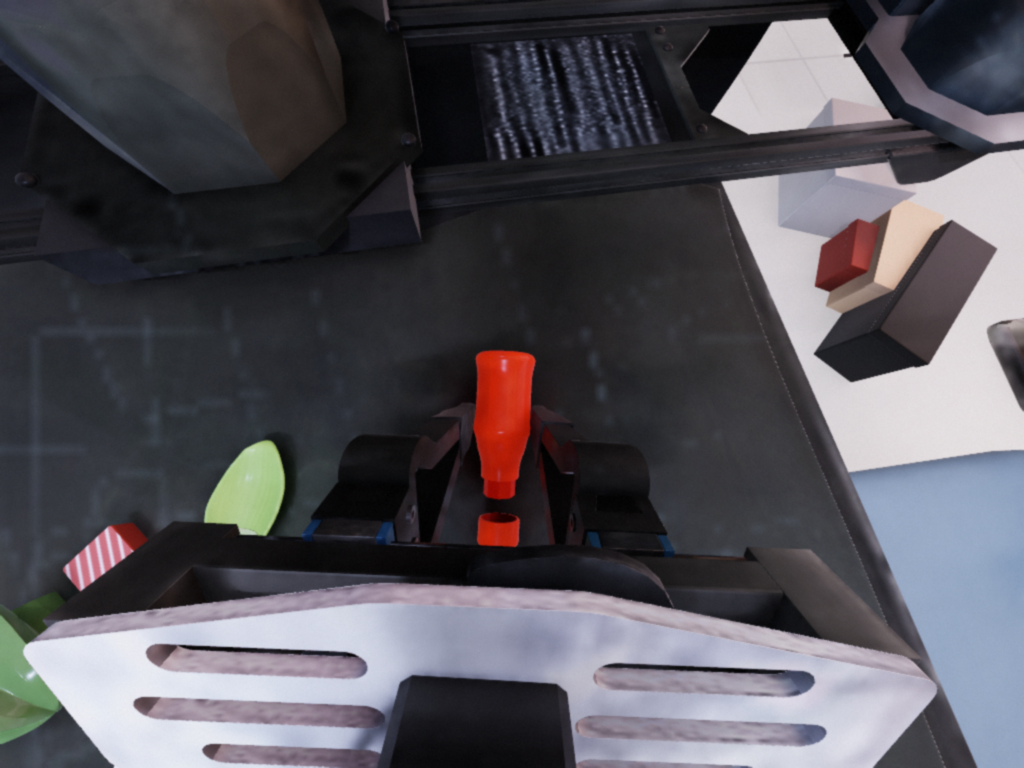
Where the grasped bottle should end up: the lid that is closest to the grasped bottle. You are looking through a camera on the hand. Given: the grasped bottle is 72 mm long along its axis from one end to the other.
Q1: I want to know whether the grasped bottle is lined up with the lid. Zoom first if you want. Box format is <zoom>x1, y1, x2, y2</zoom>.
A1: <zoom>420, 380, 590, 550</zoom>
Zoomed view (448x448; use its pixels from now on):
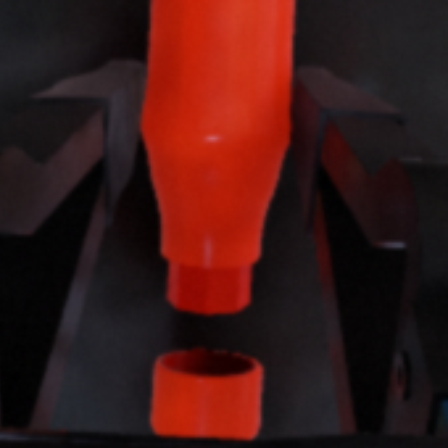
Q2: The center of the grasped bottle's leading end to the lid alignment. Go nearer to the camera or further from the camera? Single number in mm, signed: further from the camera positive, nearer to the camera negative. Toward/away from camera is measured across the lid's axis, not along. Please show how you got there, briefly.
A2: Leading end at (208, 301), lid at (208, 362)
Gap along the axis ≈ 10.9 mm
Pushed straight in, it lands at (204, 360)
Its miss has a component of 2.1 px further from the camera
Scale that way ≈ 1.4 px/mm
Offset = 2.1 / 1.4 = 1.5 mm
Answer: -1.5
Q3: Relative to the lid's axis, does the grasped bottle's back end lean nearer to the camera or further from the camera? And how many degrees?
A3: 7 deg nearer
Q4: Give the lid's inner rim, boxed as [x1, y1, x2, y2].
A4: [163, 350, 254, 375]
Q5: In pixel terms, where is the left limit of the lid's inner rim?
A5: (162, 360)
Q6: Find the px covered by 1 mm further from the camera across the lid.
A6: 1.4
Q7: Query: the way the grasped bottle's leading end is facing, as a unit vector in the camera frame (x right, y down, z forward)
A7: [-0.05, 1.00, -0.02]
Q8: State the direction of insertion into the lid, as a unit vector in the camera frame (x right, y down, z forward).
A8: [-0.05, 0.99, -0.15]
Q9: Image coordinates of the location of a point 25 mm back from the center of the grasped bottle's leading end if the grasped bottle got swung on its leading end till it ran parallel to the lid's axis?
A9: (216, 169)
